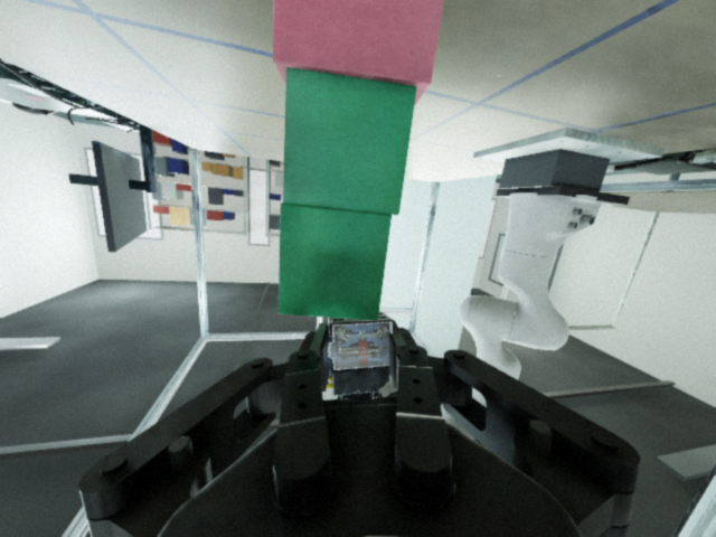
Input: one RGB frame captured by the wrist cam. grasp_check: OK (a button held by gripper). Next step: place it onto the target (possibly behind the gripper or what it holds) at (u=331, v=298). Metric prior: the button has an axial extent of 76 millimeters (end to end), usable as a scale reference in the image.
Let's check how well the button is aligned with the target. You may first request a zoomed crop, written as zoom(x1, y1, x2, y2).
zoom(240, 210, 540, 510)
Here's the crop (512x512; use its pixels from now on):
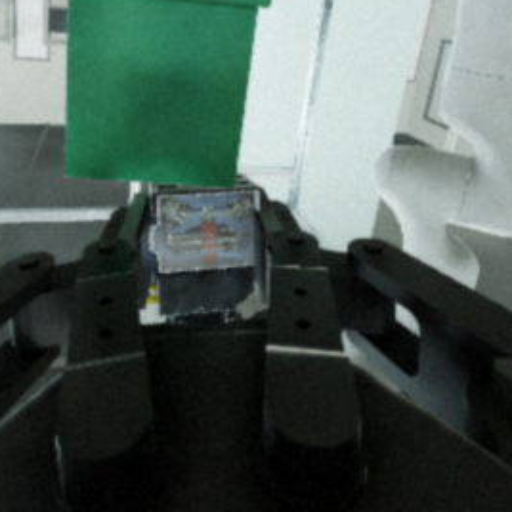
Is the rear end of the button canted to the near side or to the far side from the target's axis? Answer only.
near side
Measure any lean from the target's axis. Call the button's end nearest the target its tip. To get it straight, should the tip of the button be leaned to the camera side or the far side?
Lean it 14° to the camera side.
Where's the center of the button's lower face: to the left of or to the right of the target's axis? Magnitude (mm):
right, 16.9 mm
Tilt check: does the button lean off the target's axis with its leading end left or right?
left
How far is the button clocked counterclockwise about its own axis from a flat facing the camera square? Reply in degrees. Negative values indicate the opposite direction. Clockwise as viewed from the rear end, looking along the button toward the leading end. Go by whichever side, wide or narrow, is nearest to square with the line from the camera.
-8
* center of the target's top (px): [154, 150]
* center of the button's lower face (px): [202, 181]
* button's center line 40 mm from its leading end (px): [205, 299]
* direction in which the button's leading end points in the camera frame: [-0.02, -1.00, -0.01]
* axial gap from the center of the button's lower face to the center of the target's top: 9.2 mm
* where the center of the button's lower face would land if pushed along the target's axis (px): [205, 156]
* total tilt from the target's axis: 15°
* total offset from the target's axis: 16.9 mm
